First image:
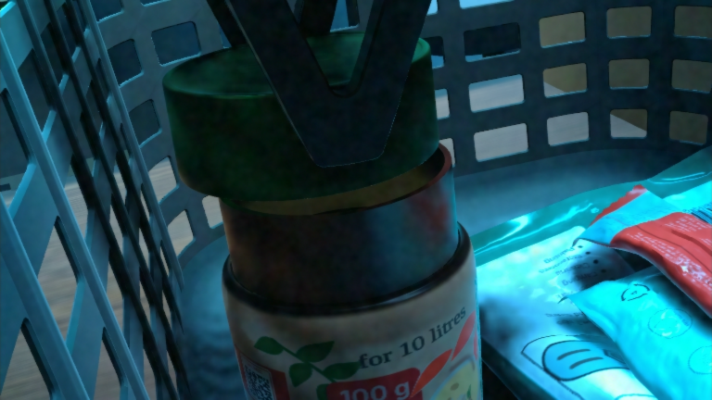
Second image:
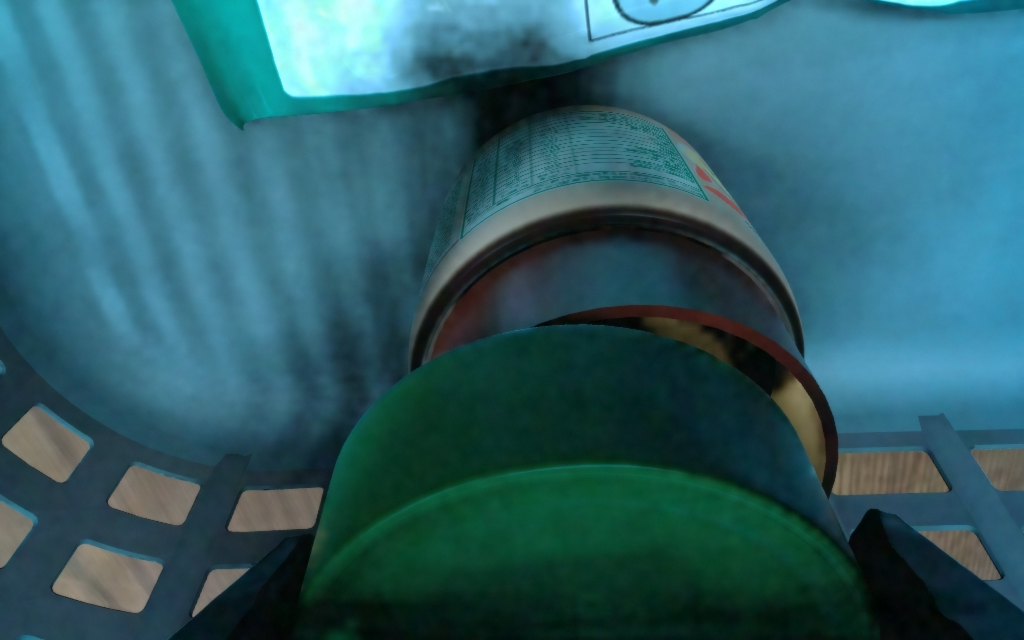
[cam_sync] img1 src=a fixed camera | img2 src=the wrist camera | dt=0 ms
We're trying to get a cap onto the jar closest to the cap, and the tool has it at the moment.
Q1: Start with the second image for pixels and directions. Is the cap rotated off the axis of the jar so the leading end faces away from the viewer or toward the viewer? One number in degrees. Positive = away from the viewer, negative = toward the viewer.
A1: 1
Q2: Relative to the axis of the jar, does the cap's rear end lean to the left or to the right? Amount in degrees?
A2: 0 degrees
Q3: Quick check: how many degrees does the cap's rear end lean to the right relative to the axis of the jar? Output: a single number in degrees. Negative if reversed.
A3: 0
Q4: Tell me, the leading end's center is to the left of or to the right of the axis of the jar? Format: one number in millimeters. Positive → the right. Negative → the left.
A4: -8.4
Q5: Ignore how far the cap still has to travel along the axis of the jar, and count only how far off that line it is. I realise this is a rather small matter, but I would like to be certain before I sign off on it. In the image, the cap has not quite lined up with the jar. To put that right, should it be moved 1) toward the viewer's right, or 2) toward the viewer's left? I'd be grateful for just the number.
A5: 1
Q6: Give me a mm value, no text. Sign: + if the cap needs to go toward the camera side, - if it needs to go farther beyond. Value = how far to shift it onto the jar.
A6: 3.6
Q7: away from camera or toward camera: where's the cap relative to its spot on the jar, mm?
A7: away from camera, 3.6 mm
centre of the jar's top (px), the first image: (333, 168)
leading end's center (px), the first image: (309, 150)
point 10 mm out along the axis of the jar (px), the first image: (328, 131)
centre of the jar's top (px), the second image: (623, 486)
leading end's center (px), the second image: (568, 528)
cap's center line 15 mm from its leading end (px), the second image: (575, 619)
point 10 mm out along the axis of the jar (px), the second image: (633, 541)
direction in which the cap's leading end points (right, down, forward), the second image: [0.00, -0.51, 0.86]
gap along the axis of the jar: 3.2 mm
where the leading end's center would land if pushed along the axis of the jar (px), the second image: (567, 511)
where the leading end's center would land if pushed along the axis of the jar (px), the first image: (311, 162)
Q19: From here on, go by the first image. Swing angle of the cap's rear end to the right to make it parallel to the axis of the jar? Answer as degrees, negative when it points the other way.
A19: -1
